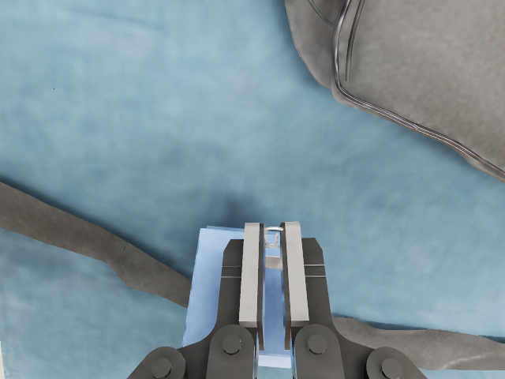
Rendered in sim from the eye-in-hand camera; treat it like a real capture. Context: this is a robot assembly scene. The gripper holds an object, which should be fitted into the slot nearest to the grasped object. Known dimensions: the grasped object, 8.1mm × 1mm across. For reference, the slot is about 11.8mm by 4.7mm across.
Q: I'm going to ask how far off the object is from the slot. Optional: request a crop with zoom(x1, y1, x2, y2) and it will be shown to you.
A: zoom(220, 190, 320, 290)
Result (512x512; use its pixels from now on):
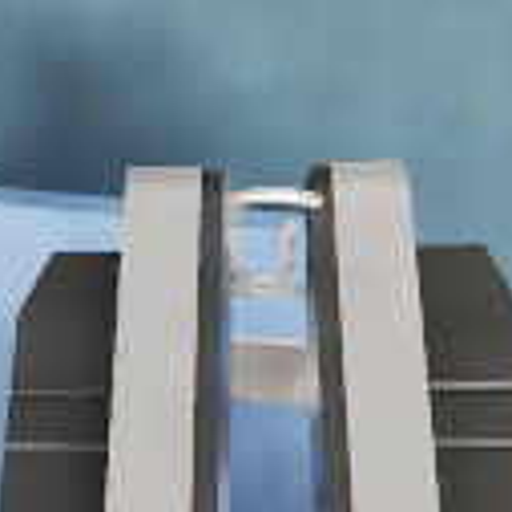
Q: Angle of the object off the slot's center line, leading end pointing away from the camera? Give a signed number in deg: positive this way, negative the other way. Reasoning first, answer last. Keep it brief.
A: Leading end at (267, 292)
30 mm back along its center line: (268, 193)
If it were straight, that would be at (321, 96)
The difference has a component of 100.2 px closer to the camera
At about 13.2 px/mm, that's 100.2 / 13.2 = 7.6 mm
Its back end leans asin(7.6 / 30) = 15° that way, so its leading end points farther from the camera
=> +15
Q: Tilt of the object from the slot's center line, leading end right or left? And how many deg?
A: Right, 3°
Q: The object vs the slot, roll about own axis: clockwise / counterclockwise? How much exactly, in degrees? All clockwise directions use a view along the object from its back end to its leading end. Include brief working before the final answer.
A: Across its leading end, its midline runs from (227, 292) to (308, 293)
Matched to the slot, that would run from (227, 290) to (308, 295)
So it's rolled about 3° counterclockwise
=> Counterclockwise, 3°
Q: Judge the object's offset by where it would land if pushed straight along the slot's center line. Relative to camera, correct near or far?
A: Near
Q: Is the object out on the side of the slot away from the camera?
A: Yes
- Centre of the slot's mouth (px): (246, 367)
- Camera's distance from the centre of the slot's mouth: 16.9 cm
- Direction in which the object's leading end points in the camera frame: [0.05, 0.35, 0.94]
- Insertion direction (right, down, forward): [-0.08, 0.55, 0.83]
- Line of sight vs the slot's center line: 24°
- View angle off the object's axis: 12°
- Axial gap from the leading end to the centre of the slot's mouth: 10.8 mm
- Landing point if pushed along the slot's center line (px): (252, 349)
